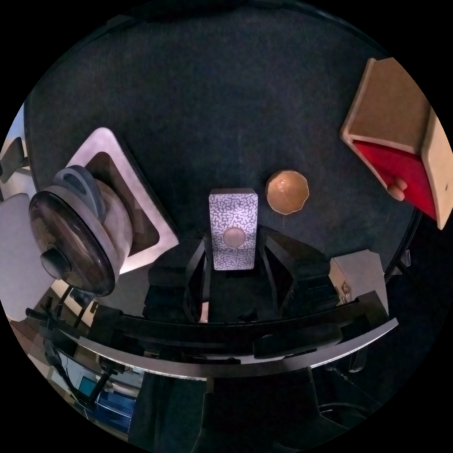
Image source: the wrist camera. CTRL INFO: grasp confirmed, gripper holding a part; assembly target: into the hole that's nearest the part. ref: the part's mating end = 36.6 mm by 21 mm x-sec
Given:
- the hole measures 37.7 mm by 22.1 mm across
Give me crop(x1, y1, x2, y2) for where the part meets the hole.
crop(140, 170, 300, 330)
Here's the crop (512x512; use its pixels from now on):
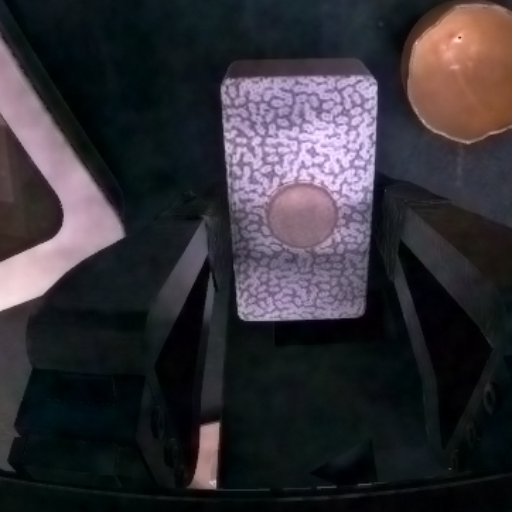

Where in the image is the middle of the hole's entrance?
[332, 317]

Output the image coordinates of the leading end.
[300, 299]

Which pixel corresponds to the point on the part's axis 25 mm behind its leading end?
[300, 228]

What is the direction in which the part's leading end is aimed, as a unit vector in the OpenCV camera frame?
[0.02, 0.91, 0.42]

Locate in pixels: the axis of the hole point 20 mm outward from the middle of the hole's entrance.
[335, 269]

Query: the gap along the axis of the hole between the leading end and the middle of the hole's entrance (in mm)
8.3

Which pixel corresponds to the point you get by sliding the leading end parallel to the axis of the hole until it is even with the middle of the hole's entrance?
[300, 318]

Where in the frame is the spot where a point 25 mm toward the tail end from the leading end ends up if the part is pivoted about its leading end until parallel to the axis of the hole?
[300, 233]

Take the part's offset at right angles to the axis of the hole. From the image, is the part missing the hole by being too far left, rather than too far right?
Yes

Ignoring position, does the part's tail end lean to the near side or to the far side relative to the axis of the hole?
far side

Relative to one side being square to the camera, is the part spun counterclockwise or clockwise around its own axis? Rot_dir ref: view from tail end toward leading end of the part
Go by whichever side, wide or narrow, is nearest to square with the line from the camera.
counterclockwise
